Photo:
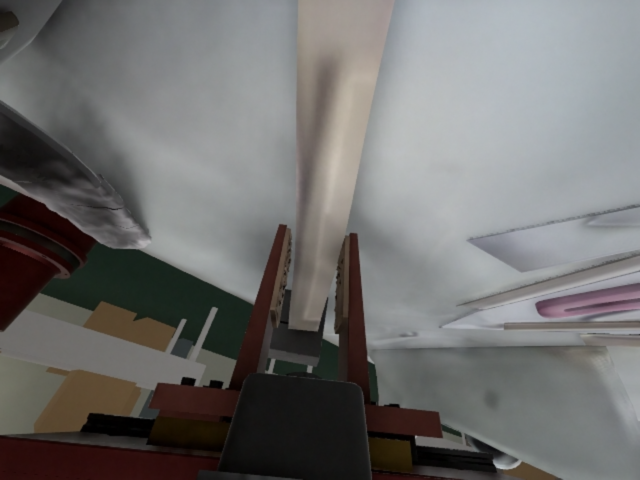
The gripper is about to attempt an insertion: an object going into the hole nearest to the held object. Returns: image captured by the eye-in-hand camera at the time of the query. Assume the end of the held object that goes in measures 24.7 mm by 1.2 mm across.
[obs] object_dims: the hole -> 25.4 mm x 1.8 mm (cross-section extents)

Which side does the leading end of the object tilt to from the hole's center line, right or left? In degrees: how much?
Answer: 1° left
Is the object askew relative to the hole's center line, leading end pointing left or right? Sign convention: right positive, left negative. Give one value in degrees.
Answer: -1
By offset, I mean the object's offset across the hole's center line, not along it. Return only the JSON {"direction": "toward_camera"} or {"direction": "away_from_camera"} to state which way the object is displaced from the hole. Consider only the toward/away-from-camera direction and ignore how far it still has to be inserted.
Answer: {"direction": "toward_camera"}
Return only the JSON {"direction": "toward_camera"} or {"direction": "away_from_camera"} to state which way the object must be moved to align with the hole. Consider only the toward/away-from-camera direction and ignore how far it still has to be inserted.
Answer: {"direction": "away_from_camera"}
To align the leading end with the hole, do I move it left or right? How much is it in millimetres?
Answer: 7.8 mm left
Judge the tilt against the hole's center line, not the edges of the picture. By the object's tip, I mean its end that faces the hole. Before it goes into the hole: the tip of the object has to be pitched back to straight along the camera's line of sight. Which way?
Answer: Away from the lens
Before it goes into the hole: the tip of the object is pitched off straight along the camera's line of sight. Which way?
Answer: Toward the lens
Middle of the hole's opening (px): (294, 324)
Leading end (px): (303, 329)
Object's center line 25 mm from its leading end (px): (304, 318)
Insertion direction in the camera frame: [-0.08, 0.60, 0.80]
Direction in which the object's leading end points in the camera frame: [-0.10, 0.62, 0.77]
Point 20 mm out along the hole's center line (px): (294, 315)
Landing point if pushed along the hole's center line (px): (303, 329)
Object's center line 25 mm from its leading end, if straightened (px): (304, 319)
